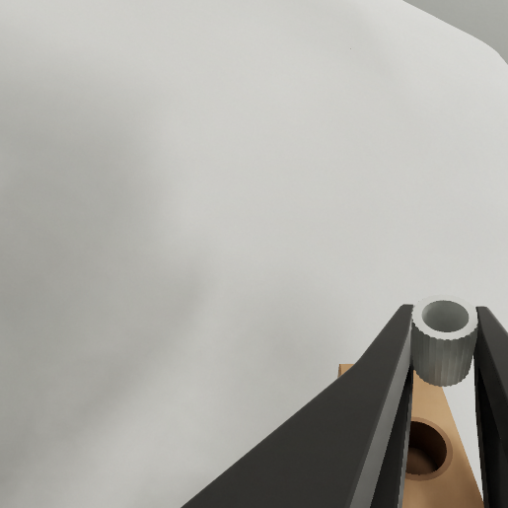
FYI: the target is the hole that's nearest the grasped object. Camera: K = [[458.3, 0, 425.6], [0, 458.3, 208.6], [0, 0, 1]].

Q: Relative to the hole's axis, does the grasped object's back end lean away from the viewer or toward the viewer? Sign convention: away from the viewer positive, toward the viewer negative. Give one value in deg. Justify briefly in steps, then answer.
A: If it were straight, the grasped object would be seen about 52° from end-on
It's seen about 43° from end-on
Its back end leans 52 - 43 = 9° toward the viewer, so its leading end points away from the viewer
Answer: -9

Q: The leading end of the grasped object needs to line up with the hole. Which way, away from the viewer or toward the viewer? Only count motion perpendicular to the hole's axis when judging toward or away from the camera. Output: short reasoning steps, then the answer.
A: Leading end at [441, 365], hole at [415, 446]
Gap along the axis ≈ 23.9 mm
Pushed straight in, it lands at [425, 437]
Its miss has a component of 10.8 px away from the viewer
Scale that way ≈ 3.09 px/mm
Offset = 10.8 / 3.09 = 3.5 mm
Answer: Toward

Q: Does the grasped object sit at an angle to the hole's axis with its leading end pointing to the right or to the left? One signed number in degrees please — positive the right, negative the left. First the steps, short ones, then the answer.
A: Leading end at [441, 365]
10 mm back along its center line: [443, 335]
If it were straight, that would be at [448, 332]
The difference has a component of 4.1 px to the left
At about 4.2 px/mm, that's 4.1 / 4.2 = 1.0 mm
Its back end leans asin(1.0 / 10) = 6° that way, so its leading end points to the right
Answer: +6

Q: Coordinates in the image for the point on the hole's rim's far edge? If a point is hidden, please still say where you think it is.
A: [420, 422]

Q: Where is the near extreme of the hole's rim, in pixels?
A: [409, 473]

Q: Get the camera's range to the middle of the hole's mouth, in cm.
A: 13.4 cm

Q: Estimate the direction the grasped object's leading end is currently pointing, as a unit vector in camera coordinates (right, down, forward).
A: [-0.04, 0.88, 0.47]
